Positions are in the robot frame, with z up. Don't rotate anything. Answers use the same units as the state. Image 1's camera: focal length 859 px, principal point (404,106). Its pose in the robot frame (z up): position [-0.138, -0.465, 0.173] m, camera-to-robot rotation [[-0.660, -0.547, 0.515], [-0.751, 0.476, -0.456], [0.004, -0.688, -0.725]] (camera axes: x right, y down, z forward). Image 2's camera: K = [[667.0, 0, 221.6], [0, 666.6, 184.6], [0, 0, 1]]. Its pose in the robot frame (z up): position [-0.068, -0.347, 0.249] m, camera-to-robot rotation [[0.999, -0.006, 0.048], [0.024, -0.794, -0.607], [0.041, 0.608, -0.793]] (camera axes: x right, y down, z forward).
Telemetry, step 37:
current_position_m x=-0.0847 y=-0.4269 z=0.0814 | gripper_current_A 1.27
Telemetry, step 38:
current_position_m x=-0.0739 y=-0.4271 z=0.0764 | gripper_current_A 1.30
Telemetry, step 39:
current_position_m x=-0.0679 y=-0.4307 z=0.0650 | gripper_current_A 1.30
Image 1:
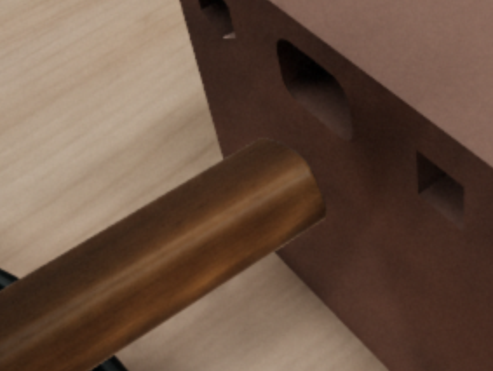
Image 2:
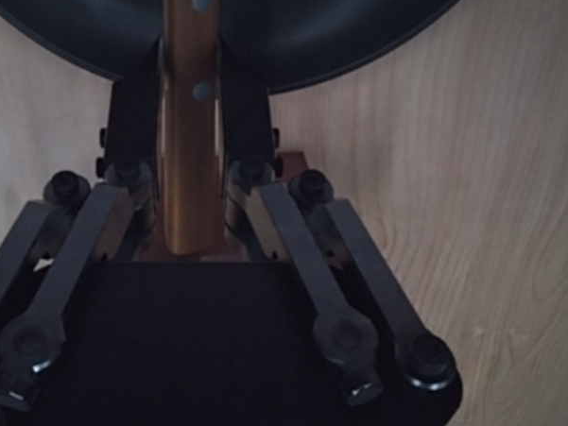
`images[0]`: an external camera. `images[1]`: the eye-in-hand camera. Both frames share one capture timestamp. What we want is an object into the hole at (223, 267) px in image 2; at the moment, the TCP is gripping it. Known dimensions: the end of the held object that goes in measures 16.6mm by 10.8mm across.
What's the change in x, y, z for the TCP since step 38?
x=0.0060 y=-0.0036 z=-0.0114

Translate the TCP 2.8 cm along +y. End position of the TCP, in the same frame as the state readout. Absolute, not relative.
x=-0.0679 y=-0.4027 z=0.0650
